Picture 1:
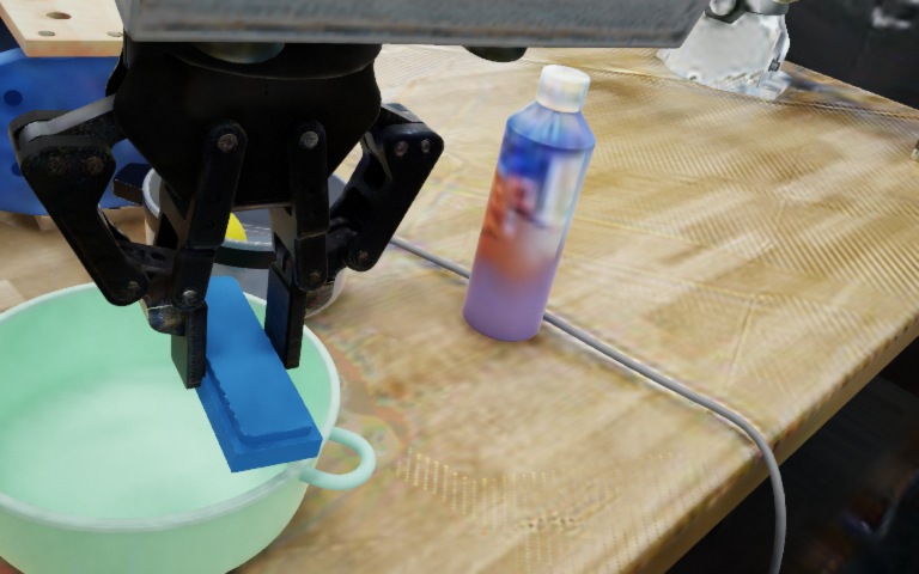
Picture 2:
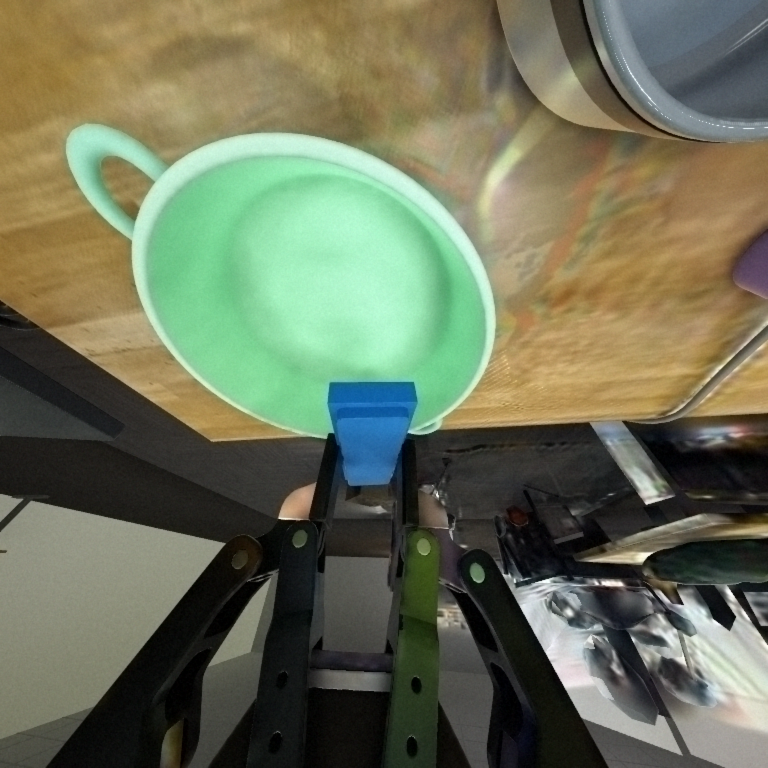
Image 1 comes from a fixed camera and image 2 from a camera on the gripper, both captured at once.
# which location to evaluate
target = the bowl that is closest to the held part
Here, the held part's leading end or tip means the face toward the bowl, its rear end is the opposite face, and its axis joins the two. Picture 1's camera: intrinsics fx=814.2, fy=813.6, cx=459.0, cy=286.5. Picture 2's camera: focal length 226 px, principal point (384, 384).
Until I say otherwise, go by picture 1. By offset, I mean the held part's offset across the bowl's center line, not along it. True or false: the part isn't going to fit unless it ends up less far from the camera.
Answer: False
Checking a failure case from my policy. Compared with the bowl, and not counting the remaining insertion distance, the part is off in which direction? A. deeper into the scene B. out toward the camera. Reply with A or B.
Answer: B
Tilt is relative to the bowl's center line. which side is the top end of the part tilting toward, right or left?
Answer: right
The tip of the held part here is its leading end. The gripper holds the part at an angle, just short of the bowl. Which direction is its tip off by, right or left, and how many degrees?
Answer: Left, 6.8 degrees
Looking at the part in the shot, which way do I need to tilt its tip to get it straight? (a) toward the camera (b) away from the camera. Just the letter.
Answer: a
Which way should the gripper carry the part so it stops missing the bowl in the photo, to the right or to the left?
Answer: It should carry it to the left.
